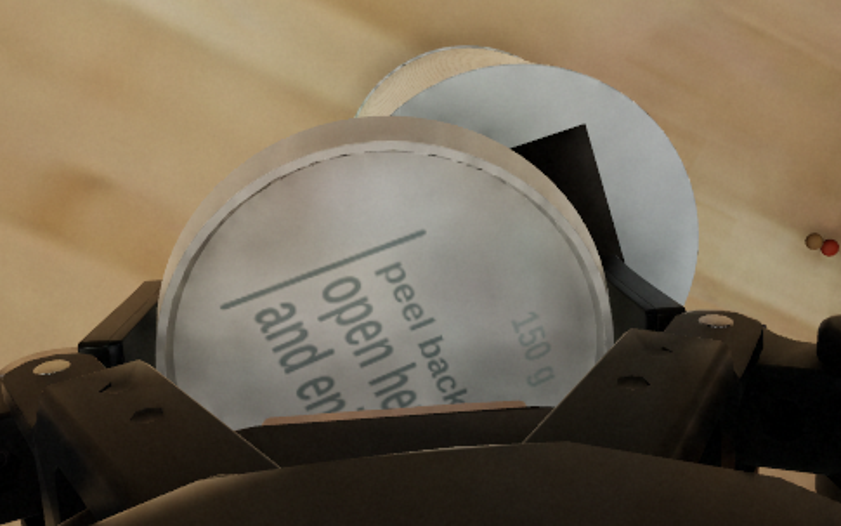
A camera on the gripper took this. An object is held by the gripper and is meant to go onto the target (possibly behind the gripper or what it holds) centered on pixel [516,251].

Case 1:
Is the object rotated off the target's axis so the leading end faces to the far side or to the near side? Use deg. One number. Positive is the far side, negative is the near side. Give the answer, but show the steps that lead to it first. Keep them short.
Leading end at (386, 337)
10 mm back along its center line: (388, 365)
If it were straight, that would be at (387, 361)
The difference has a component of 3.8 px to the far side
At about 5.74 px/mm, that's 3.8 / 5.74 = 0.7 mm
Its tail end leans asin(0.7 / 10) = 4° that way, so its leading end points to the near side
Final answer: -4
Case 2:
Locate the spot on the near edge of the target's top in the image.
(464, 70)
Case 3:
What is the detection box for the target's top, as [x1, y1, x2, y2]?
[329, 63, 700, 423]
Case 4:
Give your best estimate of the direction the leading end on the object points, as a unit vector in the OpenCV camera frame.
[-0.06, -0.26, 0.96]
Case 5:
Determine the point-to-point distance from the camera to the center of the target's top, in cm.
15.7 cm
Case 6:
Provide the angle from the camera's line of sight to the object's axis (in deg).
27°
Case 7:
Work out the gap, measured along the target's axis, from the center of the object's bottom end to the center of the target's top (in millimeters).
21.6 mm
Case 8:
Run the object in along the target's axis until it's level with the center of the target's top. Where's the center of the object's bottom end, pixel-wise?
(385, 295)
